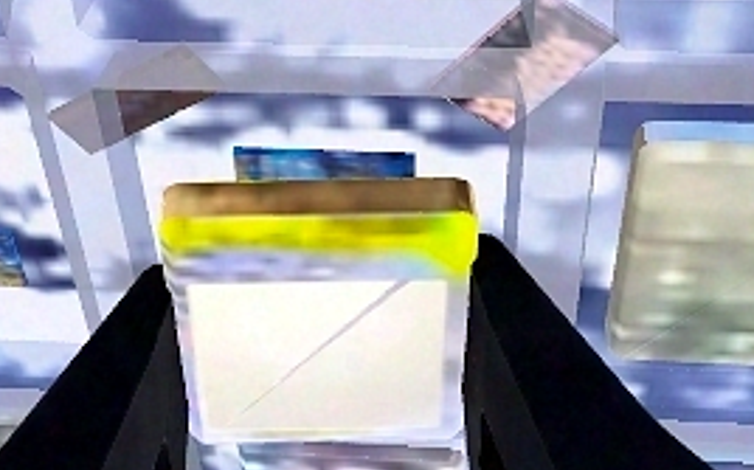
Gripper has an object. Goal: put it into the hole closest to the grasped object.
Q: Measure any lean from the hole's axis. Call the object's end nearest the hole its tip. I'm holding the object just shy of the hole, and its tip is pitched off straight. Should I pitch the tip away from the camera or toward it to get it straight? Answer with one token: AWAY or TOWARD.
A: TOWARD
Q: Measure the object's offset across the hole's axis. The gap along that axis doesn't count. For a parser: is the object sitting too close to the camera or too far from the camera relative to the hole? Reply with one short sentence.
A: It is too close to the camera.
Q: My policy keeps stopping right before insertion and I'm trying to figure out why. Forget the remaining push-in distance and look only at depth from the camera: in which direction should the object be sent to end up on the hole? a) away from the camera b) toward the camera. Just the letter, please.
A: a
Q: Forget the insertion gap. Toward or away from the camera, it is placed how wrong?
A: Too much toward the camera
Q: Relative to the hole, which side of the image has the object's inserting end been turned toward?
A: Left
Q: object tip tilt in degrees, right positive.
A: -4.6
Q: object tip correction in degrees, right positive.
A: 4.6
